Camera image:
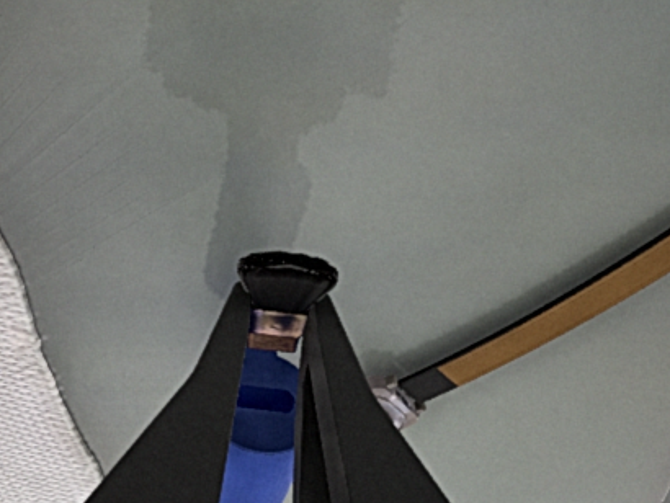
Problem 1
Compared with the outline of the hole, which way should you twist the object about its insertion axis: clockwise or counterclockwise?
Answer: Twist it counterclockwise.

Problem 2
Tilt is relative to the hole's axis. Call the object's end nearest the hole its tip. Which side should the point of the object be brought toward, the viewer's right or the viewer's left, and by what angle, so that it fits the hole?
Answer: The viewer's left, 2°

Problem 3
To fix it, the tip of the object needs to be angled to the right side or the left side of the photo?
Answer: It needs to be angled to the left side.

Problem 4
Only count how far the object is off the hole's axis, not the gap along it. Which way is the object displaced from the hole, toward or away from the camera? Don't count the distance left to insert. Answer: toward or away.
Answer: away

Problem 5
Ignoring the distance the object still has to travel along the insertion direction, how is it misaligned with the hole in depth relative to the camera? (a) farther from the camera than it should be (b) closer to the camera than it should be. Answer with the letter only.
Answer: a

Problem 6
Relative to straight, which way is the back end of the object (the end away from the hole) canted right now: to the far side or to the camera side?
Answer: Camera side
